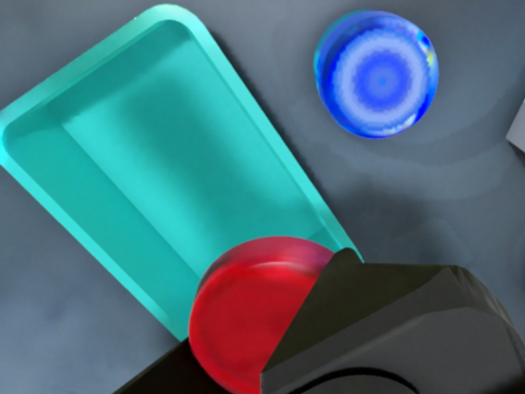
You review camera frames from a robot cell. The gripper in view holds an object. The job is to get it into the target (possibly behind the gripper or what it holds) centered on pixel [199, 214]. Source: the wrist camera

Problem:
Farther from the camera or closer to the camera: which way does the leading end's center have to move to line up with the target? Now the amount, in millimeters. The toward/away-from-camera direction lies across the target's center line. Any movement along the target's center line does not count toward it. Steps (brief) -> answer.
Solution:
Leading end at (280, 310), target at (199, 214)
Gap along the axis ≈ 71.0 mm
Pushed straight in, it lands at (251, 183)
Its miss has a component of 25.5 px closer to the camera
Scale that way ≈ 3.01 px/mm
Offset = 25.5 / 3.01 = 8.5 mm
Answer: Farther, 8.5 mm

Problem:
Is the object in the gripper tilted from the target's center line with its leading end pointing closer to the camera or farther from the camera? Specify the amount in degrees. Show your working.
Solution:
If it were straight, the object would be seen about 34° from end-on
It's seen about 33° from end-on
Its rear end leans 34 - 33 = 1° closer to the camera, so its leading end points farther from the camera
Answer: Farther, 1 degree

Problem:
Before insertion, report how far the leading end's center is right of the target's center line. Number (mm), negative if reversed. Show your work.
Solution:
Leading end at (280, 310), target at (199, 214)
Gap along the axis ≈ 71.0 mm
Pushed straight in, it lands at (251, 183)
Its miss has a component of 55.5 px right
Scale that way ≈ 3.31 px/mm
Offset = 55.5 / 3.31 = 16.8 mm
Answer: +16.8

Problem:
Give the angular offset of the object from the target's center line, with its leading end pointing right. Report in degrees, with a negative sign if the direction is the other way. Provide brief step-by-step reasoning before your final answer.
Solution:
Leading end at (280, 310)
10 mm back along its center line: (280, 338)
If it were straight, that would be at (286, 338)
The difference has a component of 6.5 px left
At about 5.12 px/mm, that's 6.5 / 5.12 = 1.3 mm
Its rear end leans asin(1.3 / 10) = 7° that way, so its leading end points right
Answer: +7
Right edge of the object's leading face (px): (364, 304)
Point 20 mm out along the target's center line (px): (200, 243)
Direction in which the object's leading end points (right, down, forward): [-0.10, -0.49, 0.87]
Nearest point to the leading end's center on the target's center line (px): (204, 354)
